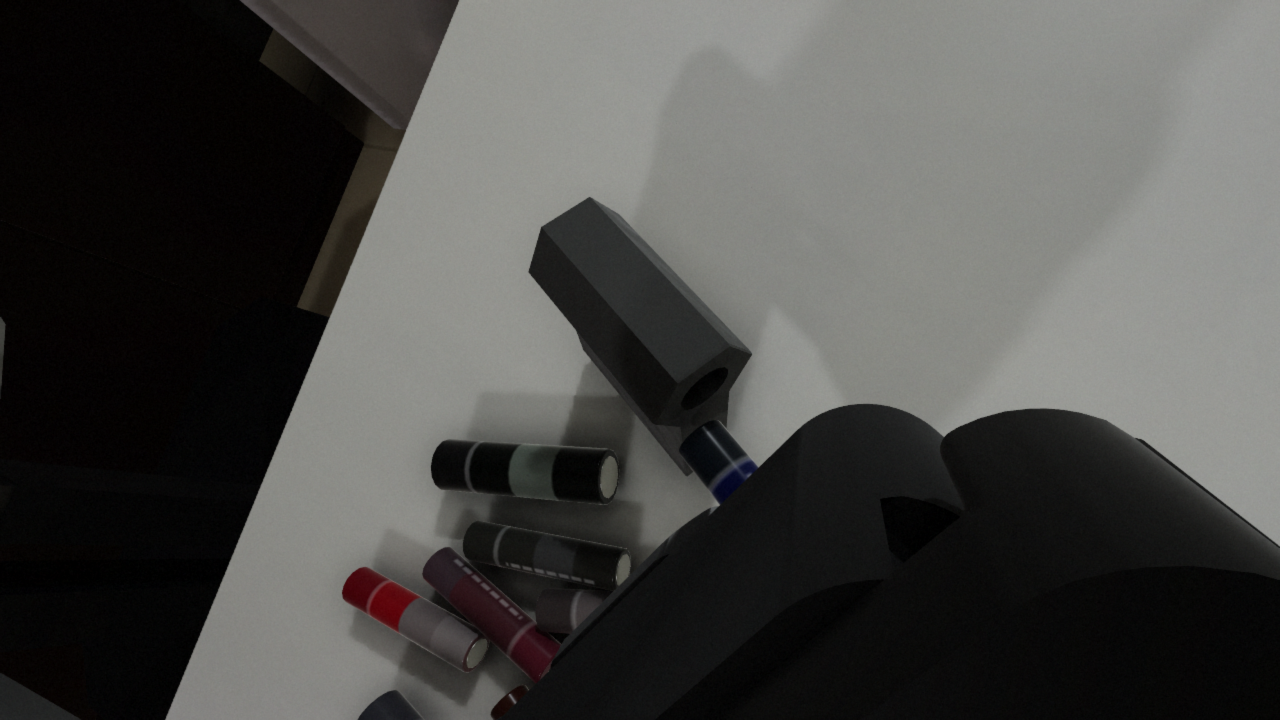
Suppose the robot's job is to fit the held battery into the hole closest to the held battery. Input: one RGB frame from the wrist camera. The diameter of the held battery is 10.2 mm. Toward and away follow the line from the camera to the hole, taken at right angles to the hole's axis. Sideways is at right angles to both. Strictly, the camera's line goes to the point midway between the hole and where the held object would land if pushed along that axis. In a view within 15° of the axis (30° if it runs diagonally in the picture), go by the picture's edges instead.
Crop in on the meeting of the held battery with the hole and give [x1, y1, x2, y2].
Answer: [620, 300, 820, 500]
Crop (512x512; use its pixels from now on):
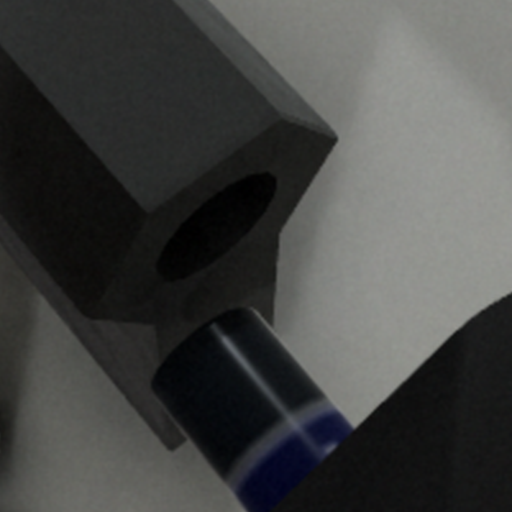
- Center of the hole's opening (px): [216, 227]
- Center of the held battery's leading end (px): [193, 339]
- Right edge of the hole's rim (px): [276, 176]
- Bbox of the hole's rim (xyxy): [155, 171, 276, 282]
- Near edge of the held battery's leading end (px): [178, 324]
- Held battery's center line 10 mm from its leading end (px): [274, 437]

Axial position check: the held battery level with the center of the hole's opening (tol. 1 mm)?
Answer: No
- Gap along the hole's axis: 3.1 mm
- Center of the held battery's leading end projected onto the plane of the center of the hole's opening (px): [168, 310]

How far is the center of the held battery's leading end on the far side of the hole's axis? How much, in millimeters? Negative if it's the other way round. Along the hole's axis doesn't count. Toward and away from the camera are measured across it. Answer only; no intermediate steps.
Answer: 7.2

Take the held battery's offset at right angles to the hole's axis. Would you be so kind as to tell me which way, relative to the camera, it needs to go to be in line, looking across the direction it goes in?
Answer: Toward the camera
